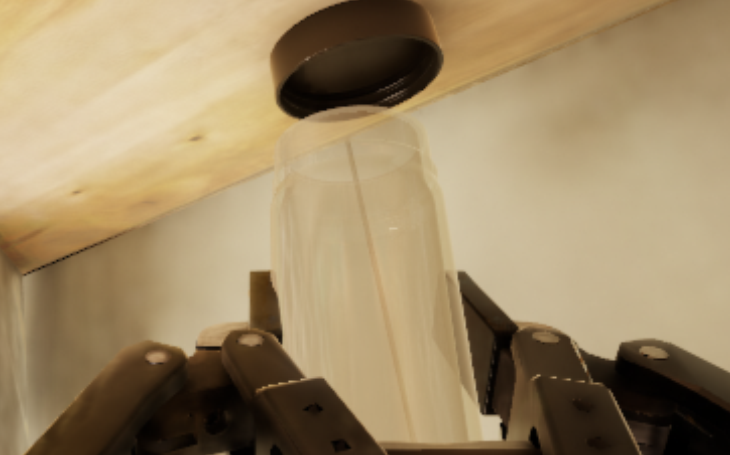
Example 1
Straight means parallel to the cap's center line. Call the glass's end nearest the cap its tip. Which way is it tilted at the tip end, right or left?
right

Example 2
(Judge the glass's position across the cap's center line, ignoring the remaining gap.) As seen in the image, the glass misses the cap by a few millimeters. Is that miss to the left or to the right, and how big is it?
To the left, 6.6 mm

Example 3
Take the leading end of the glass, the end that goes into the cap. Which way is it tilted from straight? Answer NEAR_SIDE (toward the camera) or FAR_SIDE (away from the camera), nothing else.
FAR_SIDE
